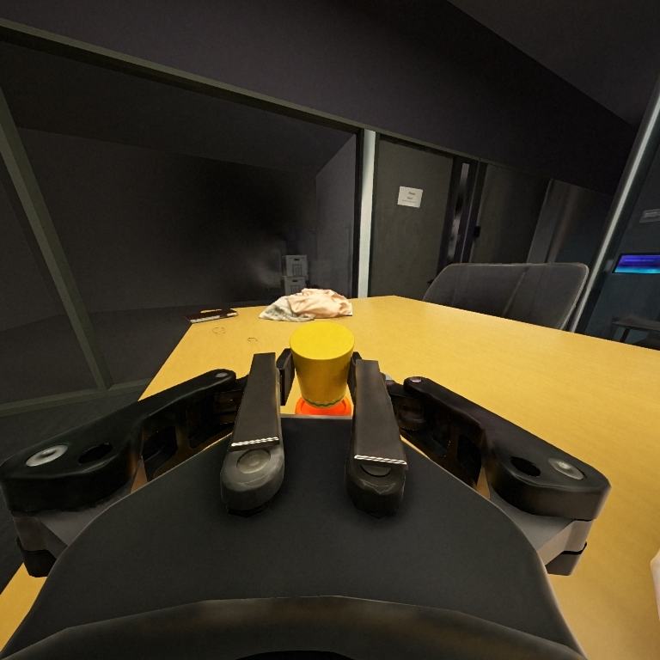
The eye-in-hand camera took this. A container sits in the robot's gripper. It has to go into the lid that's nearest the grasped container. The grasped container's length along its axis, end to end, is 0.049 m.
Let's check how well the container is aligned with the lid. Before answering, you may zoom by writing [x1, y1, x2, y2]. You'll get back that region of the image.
[200, 290, 410, 500]
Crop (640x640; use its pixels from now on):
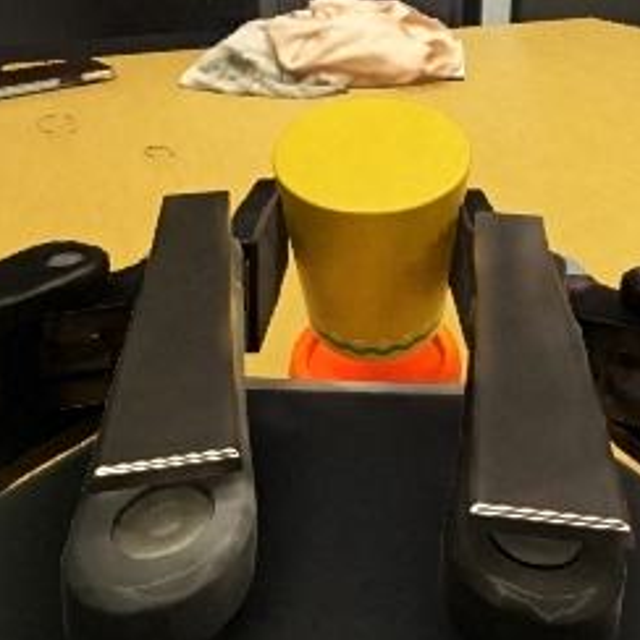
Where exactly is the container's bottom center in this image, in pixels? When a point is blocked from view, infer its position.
(376, 305)
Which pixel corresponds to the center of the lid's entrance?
(375, 350)
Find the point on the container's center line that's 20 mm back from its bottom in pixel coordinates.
(374, 248)
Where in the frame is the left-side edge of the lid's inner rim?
(306, 352)
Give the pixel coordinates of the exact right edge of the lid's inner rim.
(444, 348)
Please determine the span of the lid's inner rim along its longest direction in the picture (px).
136
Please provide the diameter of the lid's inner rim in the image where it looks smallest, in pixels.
89
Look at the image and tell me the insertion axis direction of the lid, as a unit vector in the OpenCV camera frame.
[0.00, 0.95, 0.31]
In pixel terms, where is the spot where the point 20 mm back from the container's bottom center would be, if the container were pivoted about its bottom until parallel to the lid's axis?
(375, 235)
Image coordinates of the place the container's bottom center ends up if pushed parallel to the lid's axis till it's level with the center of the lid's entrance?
(377, 383)
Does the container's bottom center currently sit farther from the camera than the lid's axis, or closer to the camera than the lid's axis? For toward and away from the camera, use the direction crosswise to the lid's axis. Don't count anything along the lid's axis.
Closer
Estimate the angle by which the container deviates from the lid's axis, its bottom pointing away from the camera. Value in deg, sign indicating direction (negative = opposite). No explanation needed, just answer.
+14.4
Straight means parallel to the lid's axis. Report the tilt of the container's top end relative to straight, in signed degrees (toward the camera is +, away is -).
+14.4°
